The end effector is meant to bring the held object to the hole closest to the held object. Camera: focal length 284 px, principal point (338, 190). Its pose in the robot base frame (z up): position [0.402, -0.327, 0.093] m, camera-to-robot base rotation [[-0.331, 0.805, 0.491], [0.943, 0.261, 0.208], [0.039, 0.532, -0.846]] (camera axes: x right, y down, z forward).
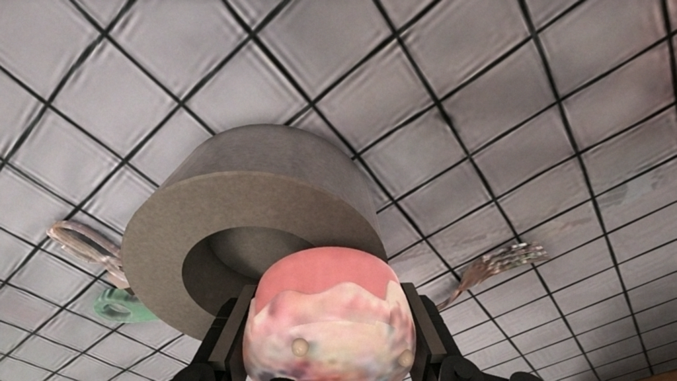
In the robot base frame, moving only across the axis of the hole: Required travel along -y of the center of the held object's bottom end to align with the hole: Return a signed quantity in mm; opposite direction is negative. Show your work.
Move right ≈ -31.3 mm, along [-0.19, 0.98, 0.00]
Move farther from the camera ≈ 1.5 mm, along [0.98, 0.19, 0.00]
y: -31.3 × 0.98 + 1.5 × 0.19 = -30.4 mm
Final answer: 30.4
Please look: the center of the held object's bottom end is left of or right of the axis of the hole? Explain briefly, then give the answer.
Leading end at (329, 292), hole at (261, 284)
Gap along the axis ≈ 3.1 mm
Pushed straight in, it lands at (329, 287)
Its miss has a component of 68.0 px right
Scale that way ≈ 2.17 px/mm
Offset = 68.0 / 2.17 = 31.3 mm
Final answer: right
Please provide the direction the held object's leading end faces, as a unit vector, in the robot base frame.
[-0.04, -0.02, -1.00]
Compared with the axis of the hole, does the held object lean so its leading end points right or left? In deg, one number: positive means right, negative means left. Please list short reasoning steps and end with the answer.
Leading end at (329, 292)
30 mm back along its center line: (330, 362)
If it were straight, that would be at (330, 360)
The difference has a component of 1.0 px right
At about 2.67 px/mm, that's 1.0 / 2.67 = 0.4 mm
Its tail end leans asin(0.4 / 30) = 1° that way, so its leading end points left
Final answer: -1
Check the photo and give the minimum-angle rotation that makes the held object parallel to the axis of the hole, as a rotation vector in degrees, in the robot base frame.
[1, -2, 0]
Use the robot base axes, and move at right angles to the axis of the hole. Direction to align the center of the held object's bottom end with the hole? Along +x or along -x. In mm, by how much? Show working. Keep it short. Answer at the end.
Move right ≈ -31.3 mm, along [-0.19, 0.98, 0.00]
Move farther from the camera ≈ 1.5 mm, along [0.98, 0.19, 0.00]
x: -31.3 × -0.19 + 1.5 × 0.98 = 7.4 mm
Final answer: +x, 7.4 mm
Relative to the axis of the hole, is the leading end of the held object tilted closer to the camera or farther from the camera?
closer
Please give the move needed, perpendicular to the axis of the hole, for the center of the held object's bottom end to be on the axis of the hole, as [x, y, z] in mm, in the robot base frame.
[7.2, -30.5, 0.0]
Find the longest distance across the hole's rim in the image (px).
155 px
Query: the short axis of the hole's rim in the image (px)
101 px
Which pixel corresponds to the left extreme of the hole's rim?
(182, 279)
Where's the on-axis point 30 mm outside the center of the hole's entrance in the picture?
(245, 350)
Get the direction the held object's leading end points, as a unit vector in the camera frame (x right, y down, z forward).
[-0.04, -0.57, 0.82]
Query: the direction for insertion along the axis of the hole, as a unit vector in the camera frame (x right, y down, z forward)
[-0.04, -0.53, 0.85]
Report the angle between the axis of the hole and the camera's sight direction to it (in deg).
51 degrees
